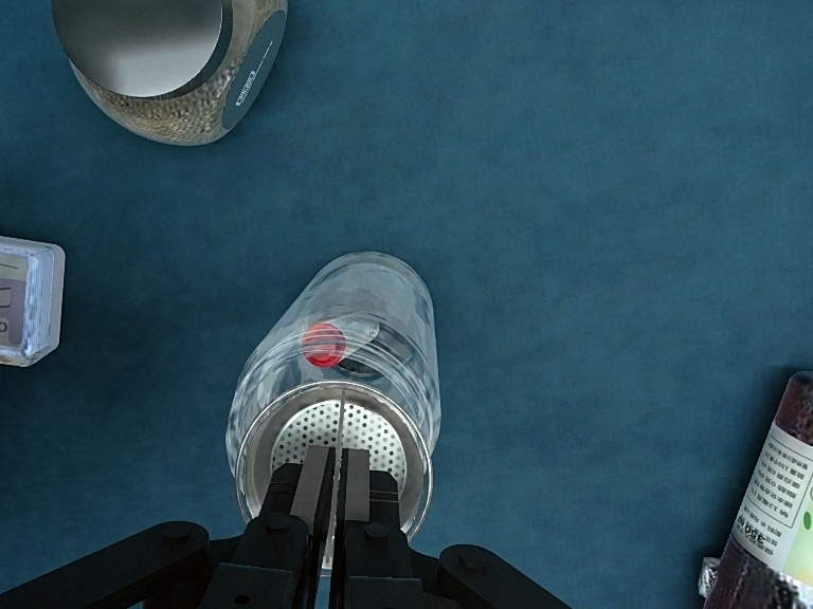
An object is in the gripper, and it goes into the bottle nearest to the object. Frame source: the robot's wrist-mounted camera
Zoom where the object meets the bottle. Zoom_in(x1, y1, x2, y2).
zoom_in(70, 199, 480, 609)
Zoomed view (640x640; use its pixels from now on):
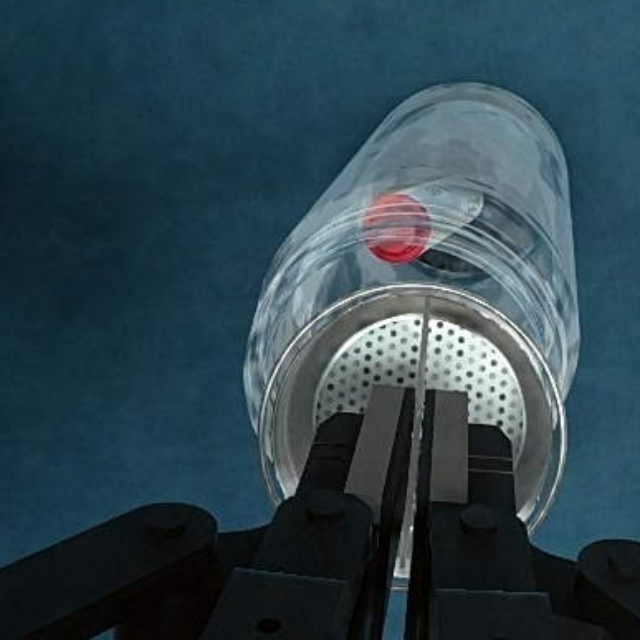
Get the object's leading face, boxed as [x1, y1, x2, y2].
[293, 296, 545, 548]
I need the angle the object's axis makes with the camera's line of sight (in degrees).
11.2 degrees
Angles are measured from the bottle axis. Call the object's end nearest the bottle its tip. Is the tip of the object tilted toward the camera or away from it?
away
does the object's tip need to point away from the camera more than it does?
no
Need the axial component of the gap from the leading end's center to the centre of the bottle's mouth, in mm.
13.7 mm
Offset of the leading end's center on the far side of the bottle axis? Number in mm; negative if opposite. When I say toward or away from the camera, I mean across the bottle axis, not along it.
0.4
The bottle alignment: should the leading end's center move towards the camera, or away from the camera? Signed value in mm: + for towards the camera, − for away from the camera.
0.4
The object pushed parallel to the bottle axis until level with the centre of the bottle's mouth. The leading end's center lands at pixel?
(426, 393)
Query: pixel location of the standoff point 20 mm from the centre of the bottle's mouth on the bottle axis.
(388, 426)
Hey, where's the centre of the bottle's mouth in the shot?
(402, 384)
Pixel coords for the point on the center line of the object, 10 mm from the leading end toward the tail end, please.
(413, 432)
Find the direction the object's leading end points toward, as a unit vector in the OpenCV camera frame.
[0.01, 0.03, 1.00]
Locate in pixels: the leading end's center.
(419, 421)
